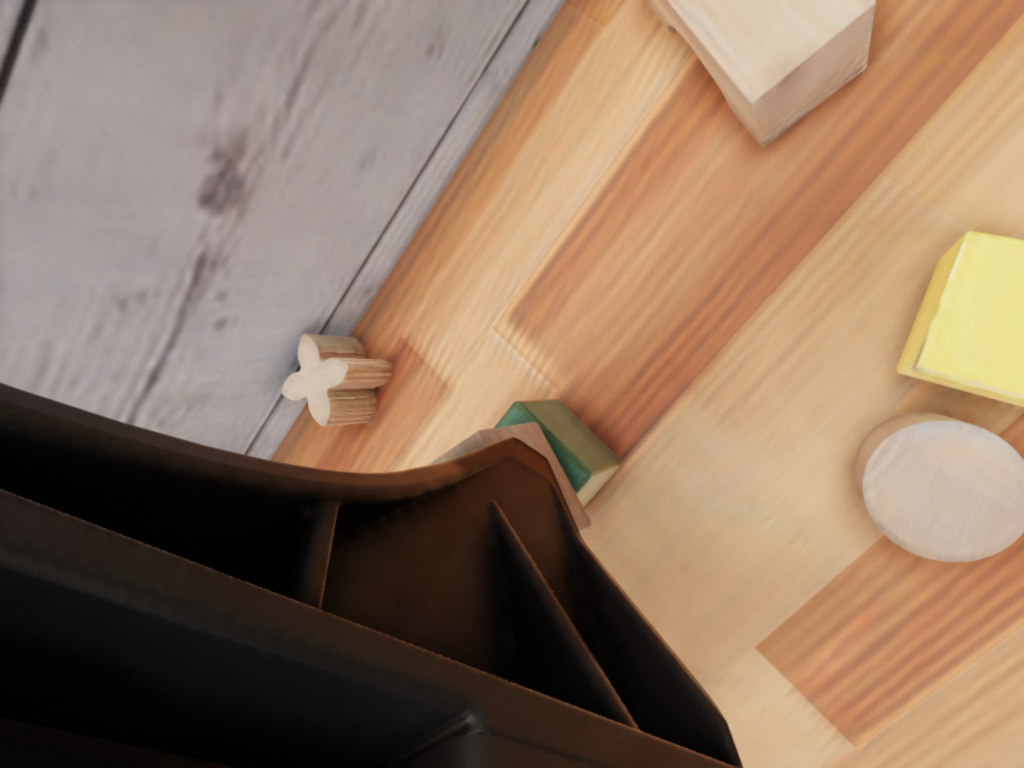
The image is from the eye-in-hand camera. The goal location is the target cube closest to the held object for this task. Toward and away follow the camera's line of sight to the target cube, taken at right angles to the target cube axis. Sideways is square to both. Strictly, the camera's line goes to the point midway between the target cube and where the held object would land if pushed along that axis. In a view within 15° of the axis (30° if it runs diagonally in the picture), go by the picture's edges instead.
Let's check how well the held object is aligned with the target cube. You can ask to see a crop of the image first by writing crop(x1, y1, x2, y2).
crop(410, 290, 780, 660)
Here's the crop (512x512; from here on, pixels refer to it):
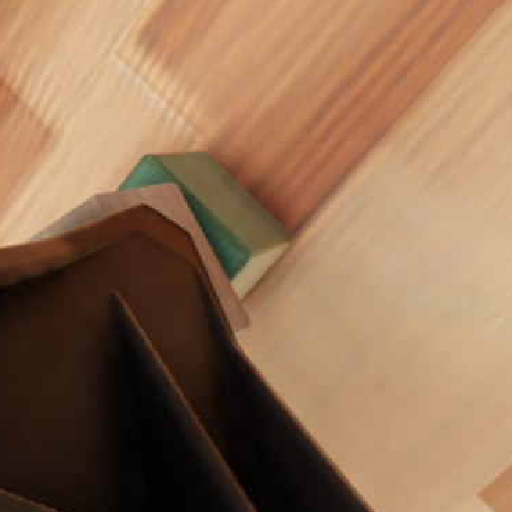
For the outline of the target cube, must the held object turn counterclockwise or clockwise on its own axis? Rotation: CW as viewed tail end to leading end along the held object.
Counterclockwise
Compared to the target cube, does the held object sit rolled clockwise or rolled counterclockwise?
Clockwise
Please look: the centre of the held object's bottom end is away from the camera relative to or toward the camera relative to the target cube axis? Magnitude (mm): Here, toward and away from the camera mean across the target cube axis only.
Toward, 0.5 mm
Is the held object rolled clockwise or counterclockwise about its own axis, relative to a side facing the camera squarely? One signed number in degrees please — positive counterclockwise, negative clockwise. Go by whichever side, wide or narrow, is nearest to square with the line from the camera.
+8
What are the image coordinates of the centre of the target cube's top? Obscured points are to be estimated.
(153, 254)
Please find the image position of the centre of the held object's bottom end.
(152, 287)
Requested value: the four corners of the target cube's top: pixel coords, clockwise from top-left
(144, 149), (252, 256), (162, 359), (65, 252)
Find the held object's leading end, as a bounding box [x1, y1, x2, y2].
[63, 181, 254, 389]
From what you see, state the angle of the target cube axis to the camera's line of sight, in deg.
28 deg
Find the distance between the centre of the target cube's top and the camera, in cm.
16.4 cm
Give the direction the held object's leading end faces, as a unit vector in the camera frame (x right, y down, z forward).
[0.48, -0.01, 0.88]
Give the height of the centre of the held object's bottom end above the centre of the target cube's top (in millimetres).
5.6 mm
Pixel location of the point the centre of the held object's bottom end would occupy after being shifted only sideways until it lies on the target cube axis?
(140, 258)
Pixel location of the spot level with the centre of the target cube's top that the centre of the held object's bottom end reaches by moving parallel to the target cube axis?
(165, 282)
